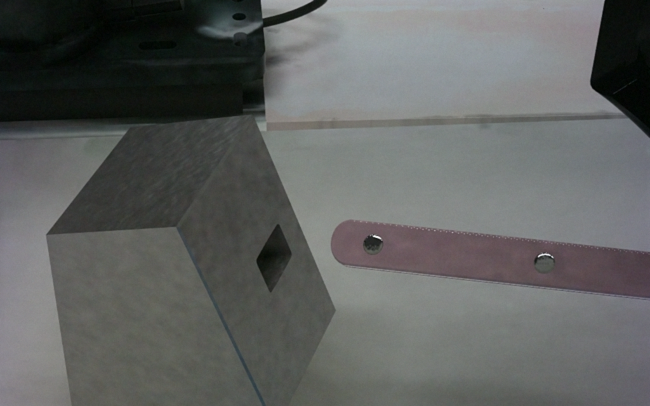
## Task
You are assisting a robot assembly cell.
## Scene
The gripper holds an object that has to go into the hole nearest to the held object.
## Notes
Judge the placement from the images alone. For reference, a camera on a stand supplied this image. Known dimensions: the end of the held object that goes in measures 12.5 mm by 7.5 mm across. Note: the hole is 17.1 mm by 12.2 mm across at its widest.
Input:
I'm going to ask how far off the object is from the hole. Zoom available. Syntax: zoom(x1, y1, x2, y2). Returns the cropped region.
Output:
zoom(220, 50, 540, 370)
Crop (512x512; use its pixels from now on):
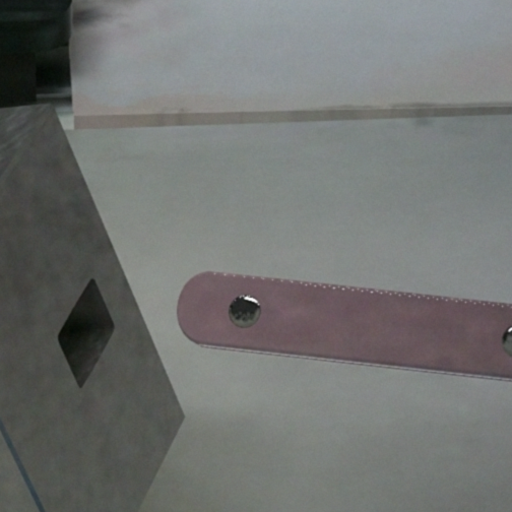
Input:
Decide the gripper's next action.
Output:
Swing the object's rear end 9° up in the image and 12° closer to the camera, pivoting on its leading end. Roll it 42° clockwise, as seen from its rear end. Shift the object 0.35 cm down in the image. Then slide it straight in.
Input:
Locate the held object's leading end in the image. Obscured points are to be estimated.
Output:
(181, 307)
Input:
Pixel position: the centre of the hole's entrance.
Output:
(86, 332)
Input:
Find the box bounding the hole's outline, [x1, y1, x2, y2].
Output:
[56, 274, 116, 391]
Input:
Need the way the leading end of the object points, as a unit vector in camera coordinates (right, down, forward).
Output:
[-0.96, -0.09, 0.28]
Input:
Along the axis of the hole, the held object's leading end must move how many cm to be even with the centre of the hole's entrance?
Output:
1.89 cm
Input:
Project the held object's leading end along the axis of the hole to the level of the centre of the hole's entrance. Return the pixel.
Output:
(85, 312)
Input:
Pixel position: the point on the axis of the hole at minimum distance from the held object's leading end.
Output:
(183, 328)
